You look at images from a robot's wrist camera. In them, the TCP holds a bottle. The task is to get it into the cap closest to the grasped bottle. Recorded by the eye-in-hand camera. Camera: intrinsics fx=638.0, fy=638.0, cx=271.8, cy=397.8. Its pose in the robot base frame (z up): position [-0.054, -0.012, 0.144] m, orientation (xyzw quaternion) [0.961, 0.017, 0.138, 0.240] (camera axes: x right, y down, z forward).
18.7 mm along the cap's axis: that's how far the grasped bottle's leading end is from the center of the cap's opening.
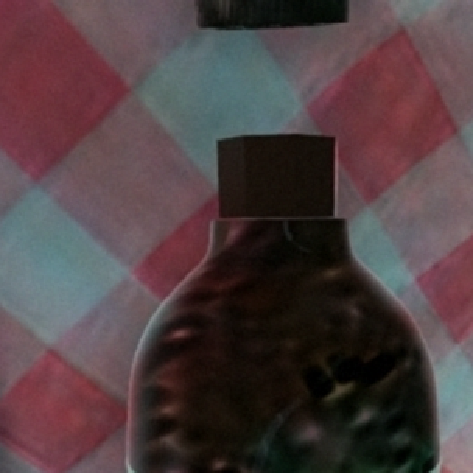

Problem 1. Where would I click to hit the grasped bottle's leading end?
(278, 140)
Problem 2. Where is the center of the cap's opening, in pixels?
(272, 27)
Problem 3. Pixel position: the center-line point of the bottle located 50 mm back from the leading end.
(281, 396)
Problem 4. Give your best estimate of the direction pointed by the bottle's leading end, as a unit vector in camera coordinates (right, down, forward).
[-0.02, -0.96, -0.28]
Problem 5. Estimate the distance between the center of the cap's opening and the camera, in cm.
13.9 cm
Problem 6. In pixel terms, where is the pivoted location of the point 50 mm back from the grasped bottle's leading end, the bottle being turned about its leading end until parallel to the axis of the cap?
(285, 377)
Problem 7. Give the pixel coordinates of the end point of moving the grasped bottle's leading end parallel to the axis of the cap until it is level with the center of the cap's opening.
(275, 25)
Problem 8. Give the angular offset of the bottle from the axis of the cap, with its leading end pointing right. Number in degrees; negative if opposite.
1
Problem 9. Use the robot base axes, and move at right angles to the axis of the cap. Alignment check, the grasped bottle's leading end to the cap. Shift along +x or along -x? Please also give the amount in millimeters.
+x, 2.2 mm
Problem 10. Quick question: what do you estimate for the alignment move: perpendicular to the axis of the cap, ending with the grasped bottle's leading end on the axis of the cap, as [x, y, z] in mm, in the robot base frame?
[2.2, 0.3, -10.1]
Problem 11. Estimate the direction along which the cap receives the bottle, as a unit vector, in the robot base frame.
[-0.14, 0.99, 0.00]
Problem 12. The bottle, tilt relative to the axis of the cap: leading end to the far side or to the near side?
far side
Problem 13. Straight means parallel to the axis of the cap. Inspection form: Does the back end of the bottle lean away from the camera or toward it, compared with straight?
The back end leans 13° toward the camera.
